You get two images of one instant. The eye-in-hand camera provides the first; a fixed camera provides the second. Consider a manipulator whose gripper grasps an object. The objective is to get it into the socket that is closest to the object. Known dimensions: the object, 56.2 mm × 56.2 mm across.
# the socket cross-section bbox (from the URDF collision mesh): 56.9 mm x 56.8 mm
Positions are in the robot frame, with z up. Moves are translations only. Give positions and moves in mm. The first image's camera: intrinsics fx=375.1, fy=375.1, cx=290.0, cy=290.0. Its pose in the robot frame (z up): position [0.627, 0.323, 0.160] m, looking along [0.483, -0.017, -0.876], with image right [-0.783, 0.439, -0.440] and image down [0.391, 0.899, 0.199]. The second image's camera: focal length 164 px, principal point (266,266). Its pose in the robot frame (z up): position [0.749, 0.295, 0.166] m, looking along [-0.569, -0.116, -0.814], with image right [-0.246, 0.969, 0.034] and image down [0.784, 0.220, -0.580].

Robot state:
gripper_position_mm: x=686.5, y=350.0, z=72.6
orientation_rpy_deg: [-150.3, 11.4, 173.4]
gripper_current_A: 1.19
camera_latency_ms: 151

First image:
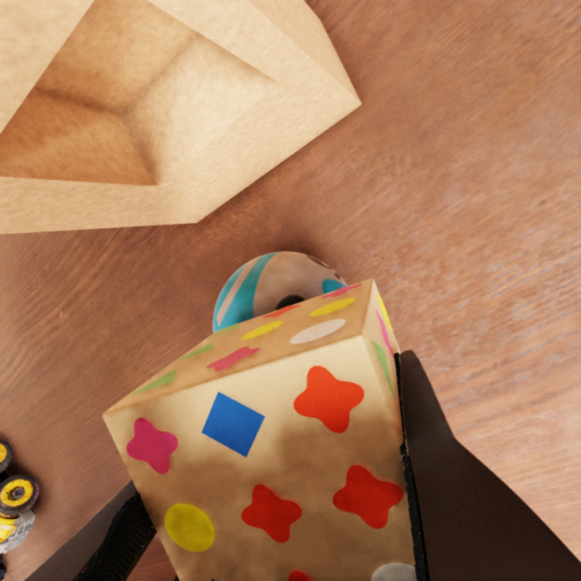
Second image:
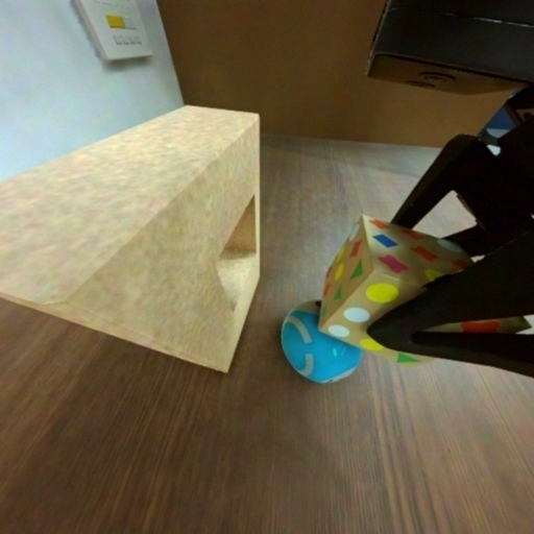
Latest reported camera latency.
151 ms

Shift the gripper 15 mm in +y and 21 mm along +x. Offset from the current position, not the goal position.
x=21.0, y=15.0, z=0.0
